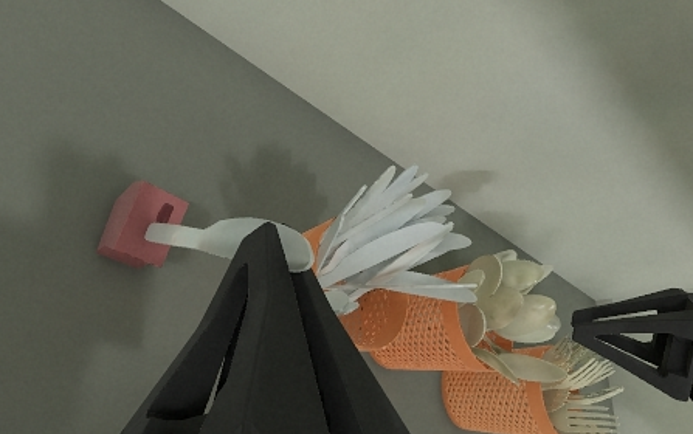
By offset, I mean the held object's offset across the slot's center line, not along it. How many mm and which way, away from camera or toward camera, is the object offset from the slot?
8.5 mm toward the camera.

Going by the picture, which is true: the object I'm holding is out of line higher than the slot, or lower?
lower

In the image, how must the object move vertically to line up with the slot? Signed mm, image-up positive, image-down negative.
+10.8 mm
